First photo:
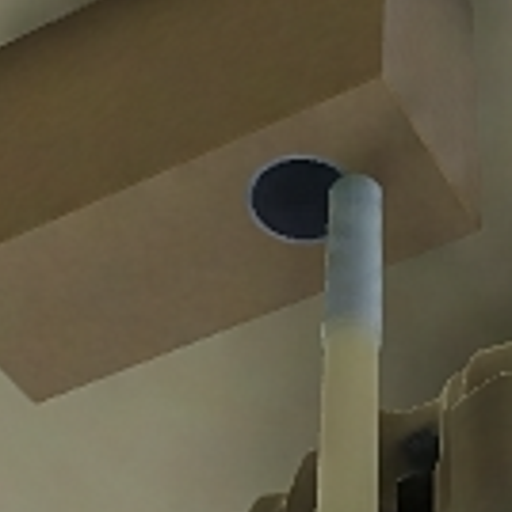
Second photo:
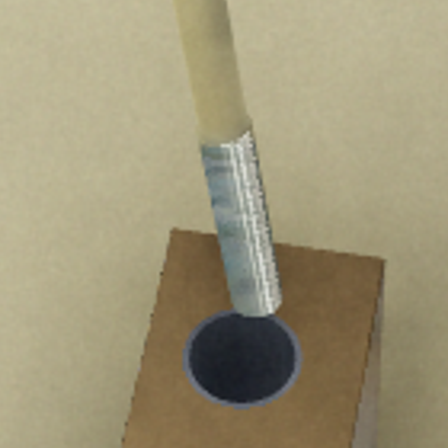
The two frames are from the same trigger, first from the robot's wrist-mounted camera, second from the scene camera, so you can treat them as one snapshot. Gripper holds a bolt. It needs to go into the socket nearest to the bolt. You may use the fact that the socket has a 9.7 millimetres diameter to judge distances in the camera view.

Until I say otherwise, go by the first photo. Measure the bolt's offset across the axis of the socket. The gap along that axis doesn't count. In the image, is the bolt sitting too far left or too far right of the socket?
Right
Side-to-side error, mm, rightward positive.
4.9 mm
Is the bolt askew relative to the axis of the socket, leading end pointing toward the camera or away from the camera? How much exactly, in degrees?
away, 8°
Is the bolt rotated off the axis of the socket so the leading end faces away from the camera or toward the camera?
away
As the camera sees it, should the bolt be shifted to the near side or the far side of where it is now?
the far side
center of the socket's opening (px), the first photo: (302, 200)
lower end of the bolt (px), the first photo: (355, 192)
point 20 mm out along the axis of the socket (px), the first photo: (291, 345)
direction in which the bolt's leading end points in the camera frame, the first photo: [0.02, -0.61, 0.79]
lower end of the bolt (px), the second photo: (258, 301)
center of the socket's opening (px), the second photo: (242, 357)
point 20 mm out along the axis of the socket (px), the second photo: (238, 235)
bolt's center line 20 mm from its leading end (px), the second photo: (230, 158)
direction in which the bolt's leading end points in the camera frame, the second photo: [0.00, 0.59, 0.81]
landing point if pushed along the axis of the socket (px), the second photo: (258, 309)
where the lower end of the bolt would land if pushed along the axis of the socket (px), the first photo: (355, 183)
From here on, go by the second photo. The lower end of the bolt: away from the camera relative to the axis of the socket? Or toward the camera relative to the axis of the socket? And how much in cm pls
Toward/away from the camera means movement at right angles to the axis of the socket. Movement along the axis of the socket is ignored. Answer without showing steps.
away, 0.52 cm
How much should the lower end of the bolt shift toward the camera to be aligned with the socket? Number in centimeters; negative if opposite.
0.52
